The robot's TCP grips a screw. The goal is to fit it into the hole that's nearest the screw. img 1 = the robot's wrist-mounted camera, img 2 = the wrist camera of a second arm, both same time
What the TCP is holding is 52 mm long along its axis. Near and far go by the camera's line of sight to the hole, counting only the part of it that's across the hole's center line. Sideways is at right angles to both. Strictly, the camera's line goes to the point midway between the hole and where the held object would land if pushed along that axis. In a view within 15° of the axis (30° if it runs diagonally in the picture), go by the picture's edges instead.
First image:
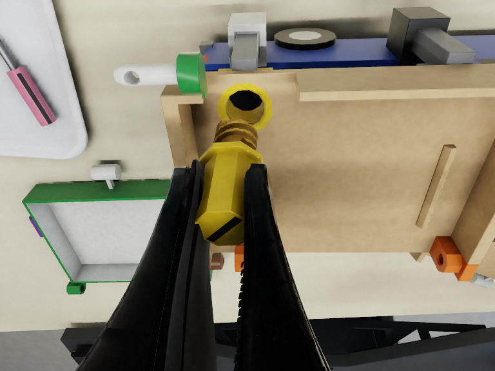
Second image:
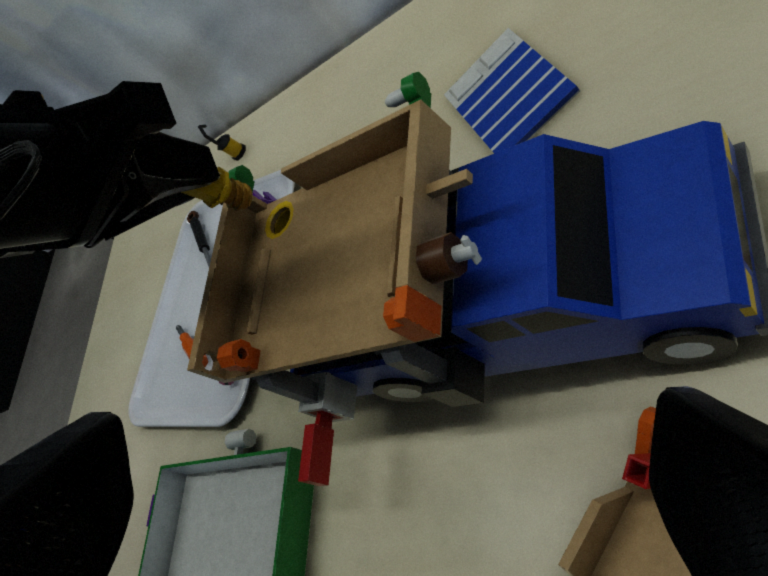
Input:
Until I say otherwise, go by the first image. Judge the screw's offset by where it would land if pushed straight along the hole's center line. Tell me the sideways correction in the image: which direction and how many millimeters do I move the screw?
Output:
Right, 2.5 mm
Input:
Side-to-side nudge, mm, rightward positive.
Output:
2.5 mm
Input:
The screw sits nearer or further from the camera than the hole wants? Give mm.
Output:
Nearer, 2.2 mm.
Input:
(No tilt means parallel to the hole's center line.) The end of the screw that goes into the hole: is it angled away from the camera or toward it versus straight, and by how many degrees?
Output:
Toward the camera, 9°
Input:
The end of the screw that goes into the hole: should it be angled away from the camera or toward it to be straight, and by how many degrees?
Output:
Away from the camera, 9°
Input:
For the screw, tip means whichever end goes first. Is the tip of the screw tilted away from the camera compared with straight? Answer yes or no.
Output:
no
